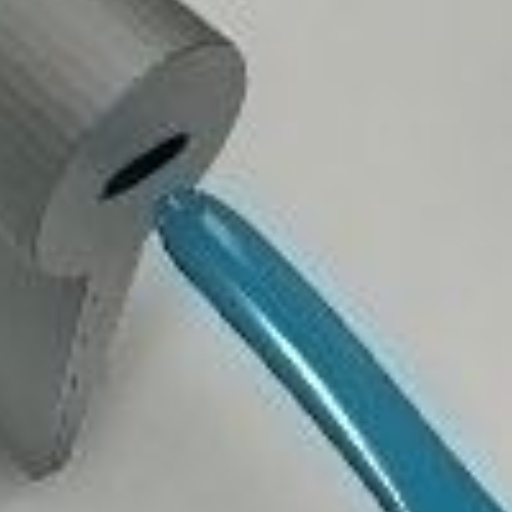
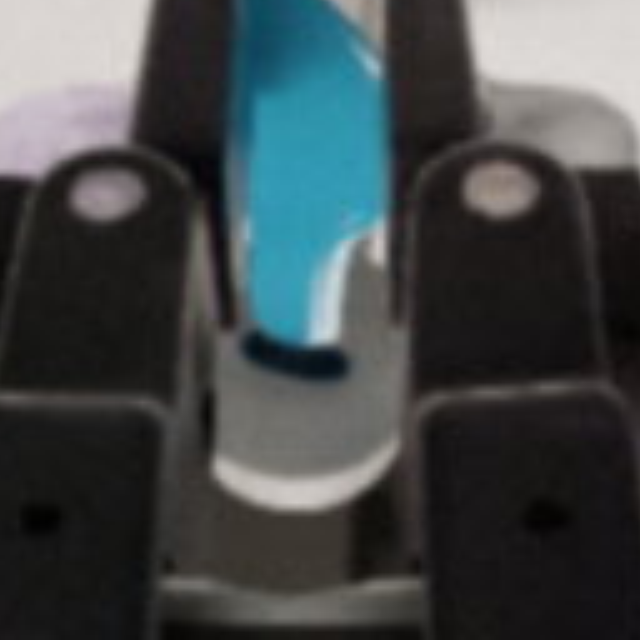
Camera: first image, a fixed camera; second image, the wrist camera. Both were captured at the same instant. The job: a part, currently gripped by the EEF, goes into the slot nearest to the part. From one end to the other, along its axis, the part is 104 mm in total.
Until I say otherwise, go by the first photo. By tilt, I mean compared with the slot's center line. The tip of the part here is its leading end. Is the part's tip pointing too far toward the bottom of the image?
No
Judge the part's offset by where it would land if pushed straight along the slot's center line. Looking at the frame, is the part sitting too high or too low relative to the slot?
Too low
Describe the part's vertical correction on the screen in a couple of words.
Move it up
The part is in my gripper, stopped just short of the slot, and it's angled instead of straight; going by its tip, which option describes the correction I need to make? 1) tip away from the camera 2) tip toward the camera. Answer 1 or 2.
1
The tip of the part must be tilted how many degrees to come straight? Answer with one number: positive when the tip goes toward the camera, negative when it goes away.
-5°
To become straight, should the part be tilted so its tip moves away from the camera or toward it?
It should be tilted so its tip moves away from the camera.
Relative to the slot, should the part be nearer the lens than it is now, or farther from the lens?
Nearer
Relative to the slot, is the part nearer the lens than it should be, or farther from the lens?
Farther
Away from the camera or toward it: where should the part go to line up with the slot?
Toward it
